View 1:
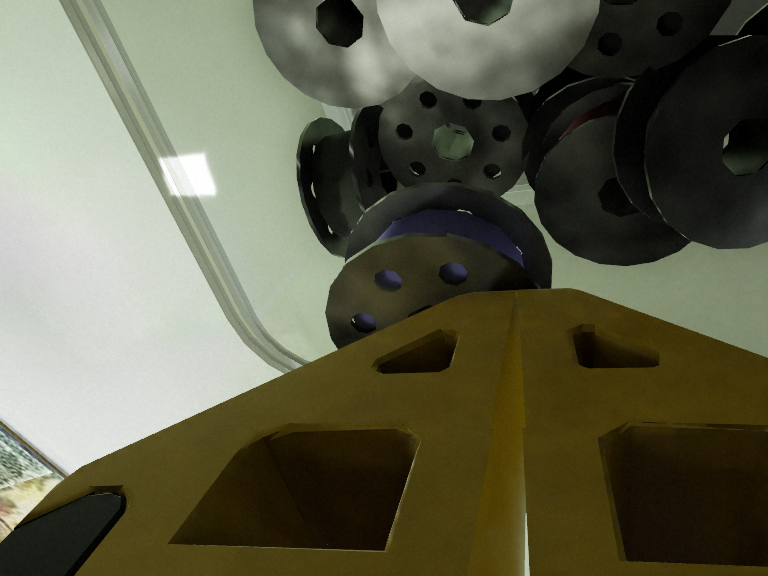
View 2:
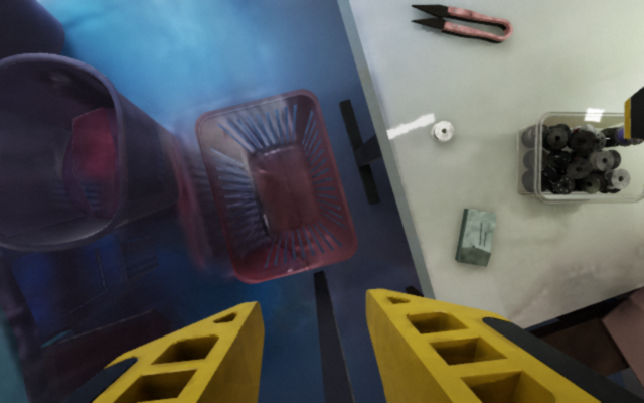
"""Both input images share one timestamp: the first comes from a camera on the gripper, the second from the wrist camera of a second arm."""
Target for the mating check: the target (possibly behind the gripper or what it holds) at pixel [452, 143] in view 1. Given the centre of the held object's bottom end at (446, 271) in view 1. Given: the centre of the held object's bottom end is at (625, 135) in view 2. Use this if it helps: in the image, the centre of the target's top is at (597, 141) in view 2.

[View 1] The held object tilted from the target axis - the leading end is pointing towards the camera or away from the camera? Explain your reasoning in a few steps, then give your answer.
Leading end at (446, 271)
10 mm back along its center line: (434, 338)
If it were straight, that would be at (425, 338)
The difference has a component of 2.6 px towards the camera
At about 7.75 px/mm, that's 2.6 / 7.75 = 0.3 mm
Its tail end leans asin(0.3 / 10) = 2° that way, so its leading end points away from the camera
=> Away

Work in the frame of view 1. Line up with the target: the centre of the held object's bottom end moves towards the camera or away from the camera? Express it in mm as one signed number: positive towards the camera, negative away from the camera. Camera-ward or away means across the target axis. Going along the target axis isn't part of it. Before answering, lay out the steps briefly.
View 1: leading end at (446, 271), target at (452, 143)
View 2: leading end at (625, 135), target at (597, 141)
Let g be the gap along the axis, d the offset away from view 1's camera, and s the offset to the right in view 1
s ≈ 4.4 mm
In view 1 it looks 12.0 mm out along the axis: 0.5 g + 0.87 d - 0.04 s = 12.0
In view 2 it looks 19.1 mm out along the axis: 0.76 g + 0.41 d - 0.51 s = 19.1
Solving: g = 29.8 mm, d = -3.1 mm
=> -3.1

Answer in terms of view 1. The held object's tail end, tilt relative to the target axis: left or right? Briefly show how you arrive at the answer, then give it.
Leading end at (446, 271)
10 mm back along its center line: (434, 338)
If it were straight, that would be at (425, 338)
The difference has a component of 7.9 px right
At about 11.03 px/mm, that's 7.9 / 11.03 = 0.7 mm
Its tail end leans asin(0.7 / 10) = 4° that way, so its leading end points left
=> Right
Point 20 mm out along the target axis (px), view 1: (420, 226)
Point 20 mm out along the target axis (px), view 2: (618, 137)
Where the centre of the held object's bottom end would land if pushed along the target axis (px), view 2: (592, 141)
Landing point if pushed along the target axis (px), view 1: (489, 134)
